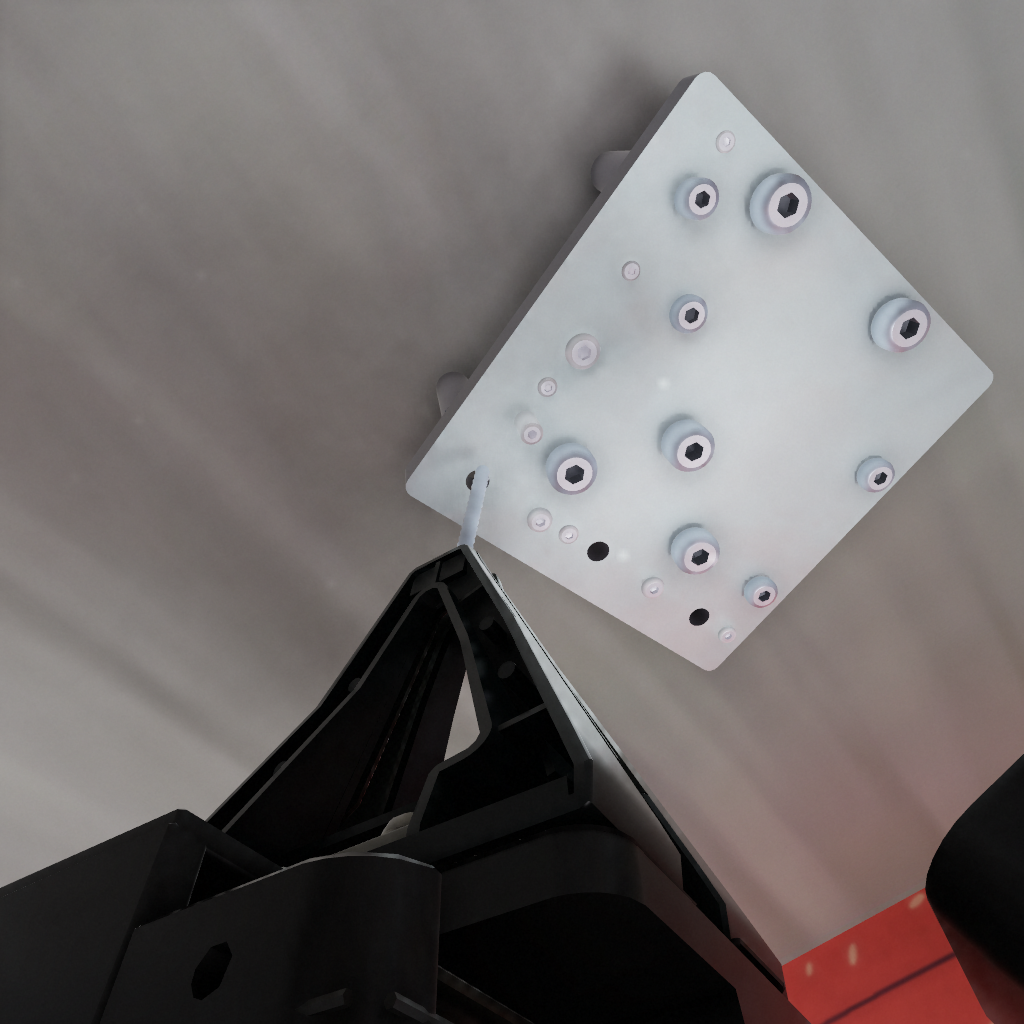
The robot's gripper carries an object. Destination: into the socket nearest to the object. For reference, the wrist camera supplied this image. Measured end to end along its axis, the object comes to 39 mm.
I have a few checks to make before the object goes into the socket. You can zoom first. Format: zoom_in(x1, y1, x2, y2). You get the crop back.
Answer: zoom_in(390, 380, 600, 590)
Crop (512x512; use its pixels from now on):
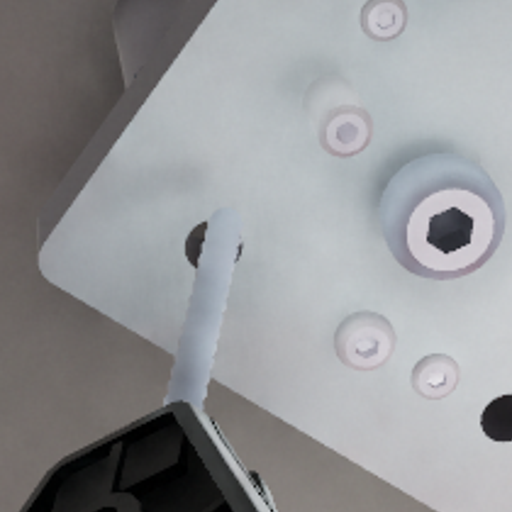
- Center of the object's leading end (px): (226,219)
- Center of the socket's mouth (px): (213,246)
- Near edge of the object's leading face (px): (221,205)
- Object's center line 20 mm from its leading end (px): (193,361)
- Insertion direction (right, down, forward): [-0.16, -0.44, 0.88]
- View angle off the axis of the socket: 24.9°
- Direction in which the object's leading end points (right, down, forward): [0.12, -0.67, 0.74]
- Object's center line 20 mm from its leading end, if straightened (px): (254,310)
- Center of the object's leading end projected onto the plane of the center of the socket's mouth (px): (217,187)
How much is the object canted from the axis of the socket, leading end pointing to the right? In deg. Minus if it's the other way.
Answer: 18.6
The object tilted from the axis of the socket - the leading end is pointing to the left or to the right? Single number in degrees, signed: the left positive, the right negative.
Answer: -18.6
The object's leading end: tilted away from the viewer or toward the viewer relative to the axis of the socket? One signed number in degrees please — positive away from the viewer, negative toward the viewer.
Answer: -11.7
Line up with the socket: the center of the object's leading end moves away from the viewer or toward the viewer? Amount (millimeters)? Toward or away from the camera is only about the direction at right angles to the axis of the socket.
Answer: Away, 6 mm
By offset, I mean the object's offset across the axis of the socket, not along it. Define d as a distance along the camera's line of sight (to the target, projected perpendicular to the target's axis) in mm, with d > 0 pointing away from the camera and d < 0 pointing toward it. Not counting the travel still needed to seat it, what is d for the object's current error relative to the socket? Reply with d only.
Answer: -6
